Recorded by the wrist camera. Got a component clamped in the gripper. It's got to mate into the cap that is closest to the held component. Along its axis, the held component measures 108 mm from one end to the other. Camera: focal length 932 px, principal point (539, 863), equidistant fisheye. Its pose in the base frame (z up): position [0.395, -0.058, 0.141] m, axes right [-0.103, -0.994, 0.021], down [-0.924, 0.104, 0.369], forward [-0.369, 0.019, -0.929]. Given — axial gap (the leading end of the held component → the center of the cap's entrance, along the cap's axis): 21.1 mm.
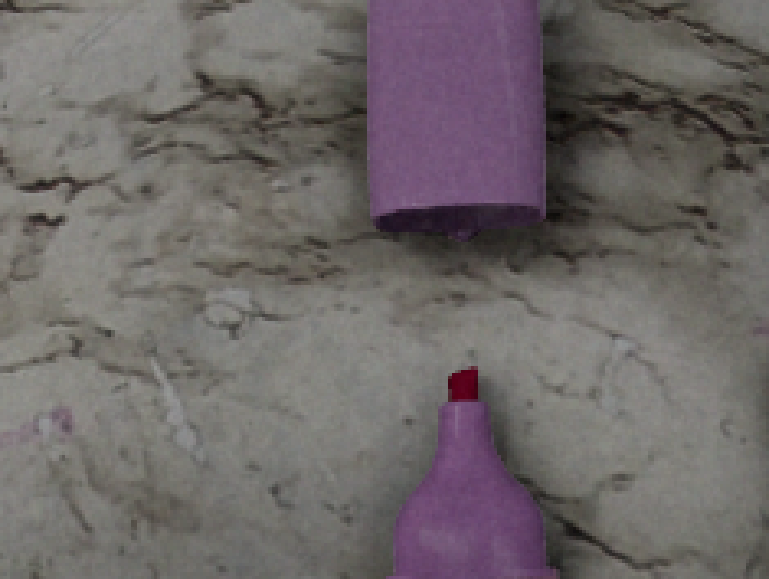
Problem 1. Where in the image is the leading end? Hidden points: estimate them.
(463, 367)
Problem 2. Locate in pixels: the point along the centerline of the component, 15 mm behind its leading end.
(466, 467)
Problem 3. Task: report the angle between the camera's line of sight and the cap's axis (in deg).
74.8 degrees
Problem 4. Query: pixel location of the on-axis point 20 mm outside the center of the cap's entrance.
(464, 354)
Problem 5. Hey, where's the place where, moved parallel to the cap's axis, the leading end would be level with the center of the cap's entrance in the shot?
(458, 229)
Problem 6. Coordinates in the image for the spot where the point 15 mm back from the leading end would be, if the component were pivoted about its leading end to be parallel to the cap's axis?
(467, 467)
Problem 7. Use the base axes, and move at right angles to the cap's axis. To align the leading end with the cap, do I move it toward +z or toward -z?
+z
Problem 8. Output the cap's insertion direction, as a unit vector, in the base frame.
[1.00, -0.07, 0.05]
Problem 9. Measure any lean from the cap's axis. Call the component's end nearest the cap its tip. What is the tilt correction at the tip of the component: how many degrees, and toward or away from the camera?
7.1° toward the camera
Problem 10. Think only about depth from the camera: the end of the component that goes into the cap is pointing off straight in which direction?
Away from the camera
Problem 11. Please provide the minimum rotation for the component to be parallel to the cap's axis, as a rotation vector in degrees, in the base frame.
[-1, -7, 0]
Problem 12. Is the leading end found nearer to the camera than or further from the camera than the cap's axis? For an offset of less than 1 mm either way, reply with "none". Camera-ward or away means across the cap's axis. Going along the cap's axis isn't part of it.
Further
